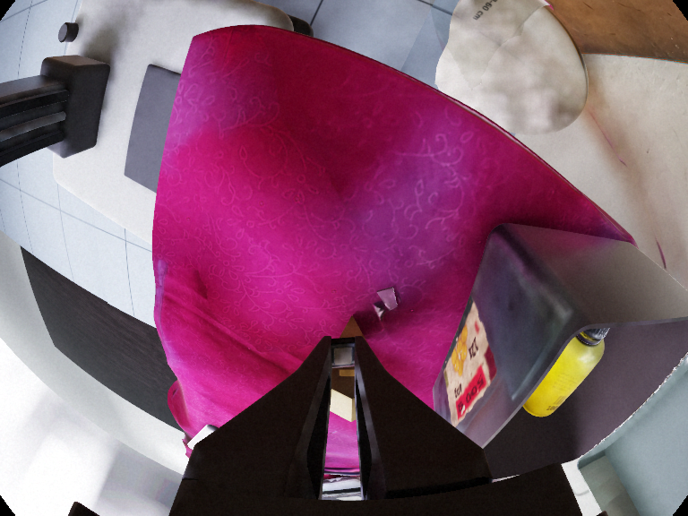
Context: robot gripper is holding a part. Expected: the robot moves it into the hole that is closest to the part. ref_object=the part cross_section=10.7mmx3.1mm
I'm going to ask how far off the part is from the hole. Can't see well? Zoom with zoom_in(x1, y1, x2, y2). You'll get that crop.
zoom_in(300, 320, 400, 420)
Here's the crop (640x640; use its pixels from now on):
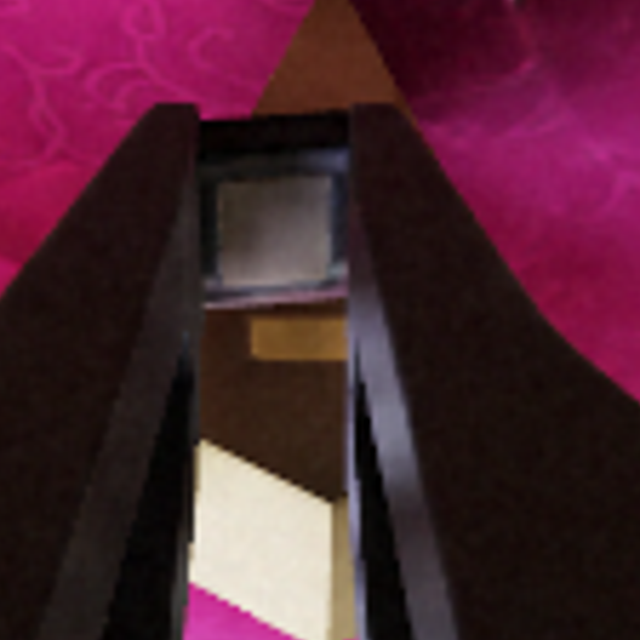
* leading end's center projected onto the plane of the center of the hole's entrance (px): (274, 363)
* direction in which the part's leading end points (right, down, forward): [0.01, 0.86, 0.50]
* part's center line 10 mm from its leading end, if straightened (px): (271, 194)

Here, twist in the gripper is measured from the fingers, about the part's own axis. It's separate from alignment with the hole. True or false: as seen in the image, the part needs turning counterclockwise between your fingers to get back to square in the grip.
False

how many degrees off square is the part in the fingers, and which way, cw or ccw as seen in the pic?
7° ccw

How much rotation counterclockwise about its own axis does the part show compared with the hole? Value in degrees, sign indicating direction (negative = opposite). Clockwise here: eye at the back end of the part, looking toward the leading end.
+7

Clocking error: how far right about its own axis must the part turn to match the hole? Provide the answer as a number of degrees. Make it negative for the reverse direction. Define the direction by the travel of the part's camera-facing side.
-7
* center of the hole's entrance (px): (331, 339)
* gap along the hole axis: 8.9 mm
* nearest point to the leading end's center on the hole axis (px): (332, 264)
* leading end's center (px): (273, 289)

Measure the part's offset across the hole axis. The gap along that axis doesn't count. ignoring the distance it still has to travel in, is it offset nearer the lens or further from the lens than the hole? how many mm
nearer the lens, 2.2 mm

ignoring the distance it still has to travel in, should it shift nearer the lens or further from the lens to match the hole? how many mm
further from the lens, 2.2 mm
